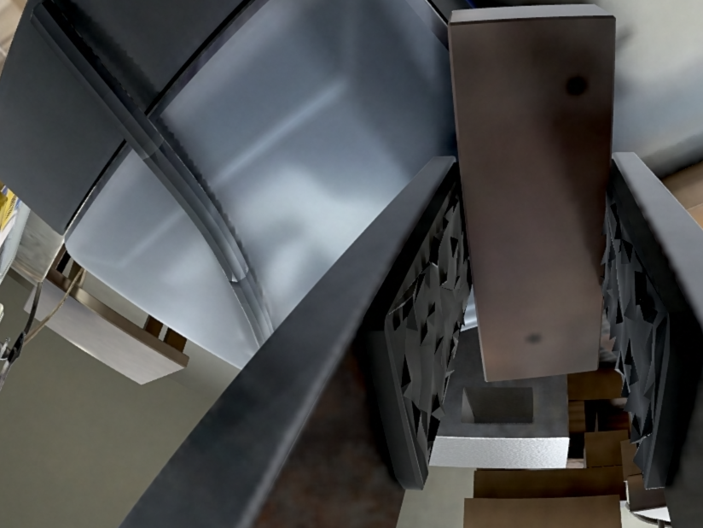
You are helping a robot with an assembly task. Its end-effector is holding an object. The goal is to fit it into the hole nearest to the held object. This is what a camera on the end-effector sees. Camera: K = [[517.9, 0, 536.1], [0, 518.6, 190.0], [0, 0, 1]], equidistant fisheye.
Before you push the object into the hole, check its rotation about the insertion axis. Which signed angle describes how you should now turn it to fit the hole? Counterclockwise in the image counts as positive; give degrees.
-7°
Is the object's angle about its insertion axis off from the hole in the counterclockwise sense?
Yes.
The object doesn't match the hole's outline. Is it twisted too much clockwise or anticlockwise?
anticlockwise
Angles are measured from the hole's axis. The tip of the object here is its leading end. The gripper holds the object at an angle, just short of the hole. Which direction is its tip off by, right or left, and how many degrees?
Left, 2 degrees
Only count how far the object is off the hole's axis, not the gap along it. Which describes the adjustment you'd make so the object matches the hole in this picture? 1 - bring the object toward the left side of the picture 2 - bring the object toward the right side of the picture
1
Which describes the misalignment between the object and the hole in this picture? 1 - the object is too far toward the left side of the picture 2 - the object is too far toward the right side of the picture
2
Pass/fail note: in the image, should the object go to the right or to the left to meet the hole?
To the left
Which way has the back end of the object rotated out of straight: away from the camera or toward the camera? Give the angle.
Away from the camera, 17°
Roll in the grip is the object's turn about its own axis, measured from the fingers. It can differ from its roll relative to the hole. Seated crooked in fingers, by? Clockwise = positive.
-7°
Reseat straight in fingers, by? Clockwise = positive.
+7°
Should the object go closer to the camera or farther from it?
Farther
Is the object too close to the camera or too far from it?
Too close
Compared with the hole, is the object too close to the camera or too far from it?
Too close
